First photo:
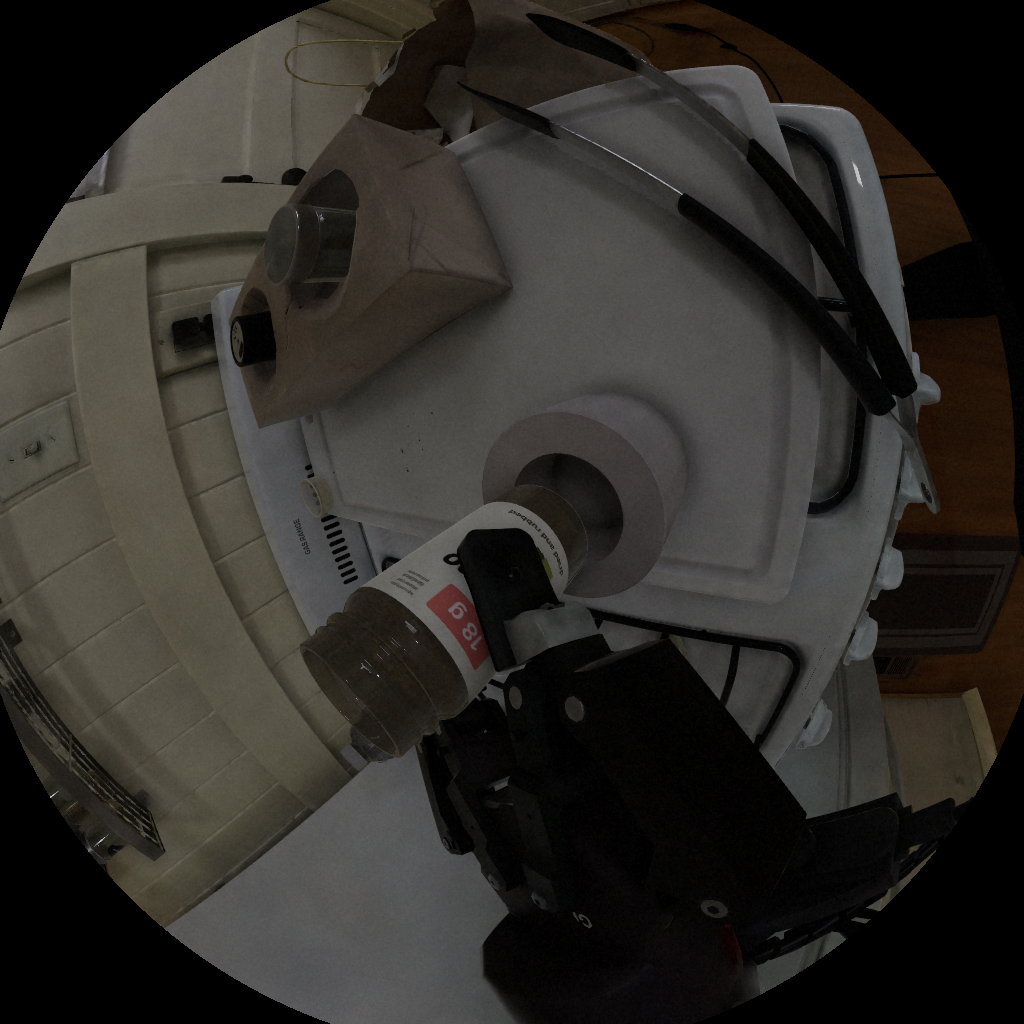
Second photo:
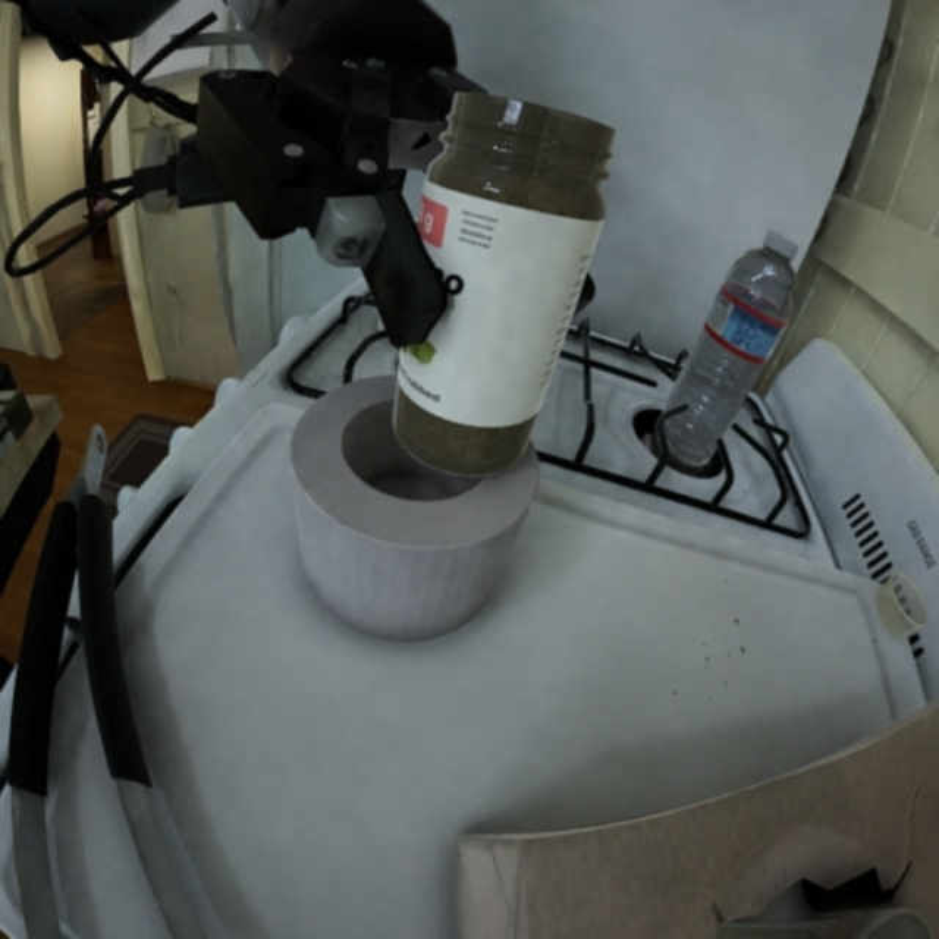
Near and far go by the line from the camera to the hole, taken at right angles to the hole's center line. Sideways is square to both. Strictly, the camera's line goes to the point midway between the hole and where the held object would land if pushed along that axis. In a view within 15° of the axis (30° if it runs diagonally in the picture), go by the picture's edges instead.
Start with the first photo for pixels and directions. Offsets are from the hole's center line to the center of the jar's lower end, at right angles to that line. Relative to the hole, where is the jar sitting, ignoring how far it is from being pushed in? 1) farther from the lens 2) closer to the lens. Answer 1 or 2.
1
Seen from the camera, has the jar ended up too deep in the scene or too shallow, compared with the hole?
Too deep
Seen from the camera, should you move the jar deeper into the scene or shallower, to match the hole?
Shallower
